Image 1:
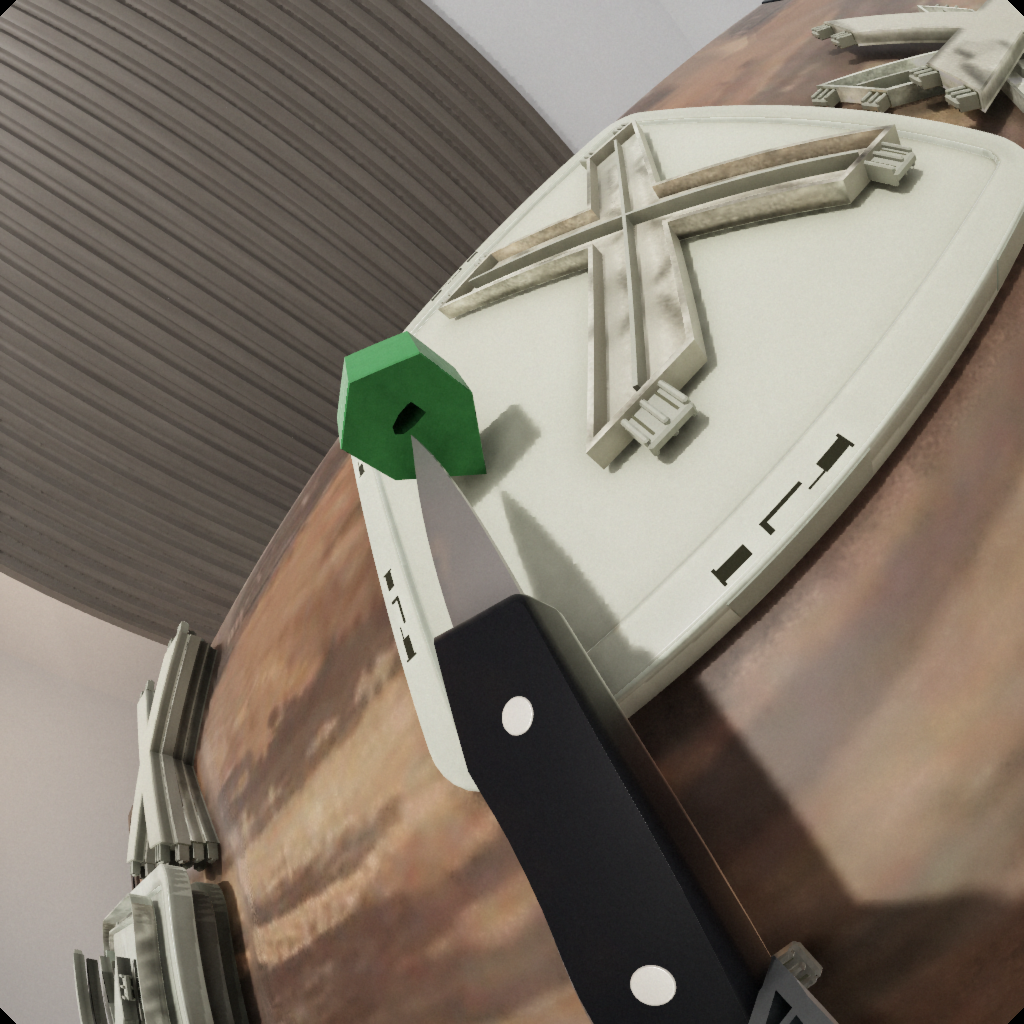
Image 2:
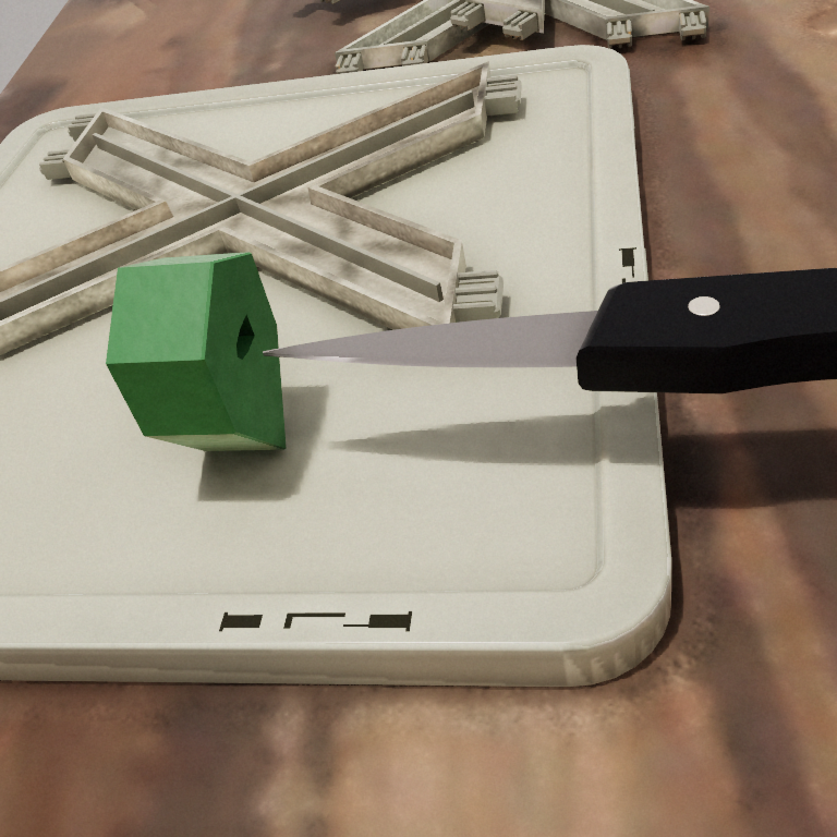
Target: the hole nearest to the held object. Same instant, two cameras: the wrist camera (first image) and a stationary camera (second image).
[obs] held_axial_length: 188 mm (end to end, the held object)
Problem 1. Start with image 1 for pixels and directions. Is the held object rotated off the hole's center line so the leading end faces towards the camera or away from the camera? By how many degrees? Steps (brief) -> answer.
Leading end at (412, 435)
50 mm back along its center line: (458, 554)
If it were straight, that would be at (459, 553)
The difference has a component of 0.3 px away from the camera
At about 3.53 px/mm, that's 0.3 / 3.53 = 0.1 mm
Its tail end leans asin(0.1 / 50) = 0° that way
=> 0°

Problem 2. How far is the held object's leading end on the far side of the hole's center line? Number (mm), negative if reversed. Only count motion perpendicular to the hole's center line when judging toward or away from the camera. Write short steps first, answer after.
Image 1: leading end at (412, 435), hole at (406, 420)
Image 2: leading end at (263, 354), hole at (244, 340)
Let g be the gap along the axis, d the offset away from image 1's camera, and s the offset to the right in image 1
s ≈ 0.0 mm
In image 1 it looks 4.6 mm out along the axis: 0.47 g + 0.88 d = 4.6
In image 2 it looks 3.9 mm out along the axis: 0.92 g + 0.05 d + 0.39 s = 3.9
Solving: g = 4.1 mm, d = 3.1 mm
=> 3.1
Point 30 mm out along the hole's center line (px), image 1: (428, 477)
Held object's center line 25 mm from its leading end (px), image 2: (376, 349)
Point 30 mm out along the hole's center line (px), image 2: (380, 334)
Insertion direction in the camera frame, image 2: [-0.97, 0.02, 0.22]
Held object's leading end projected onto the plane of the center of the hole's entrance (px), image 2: (245, 354)
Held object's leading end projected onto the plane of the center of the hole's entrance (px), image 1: (409, 429)

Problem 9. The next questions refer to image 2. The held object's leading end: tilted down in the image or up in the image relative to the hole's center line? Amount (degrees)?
0°
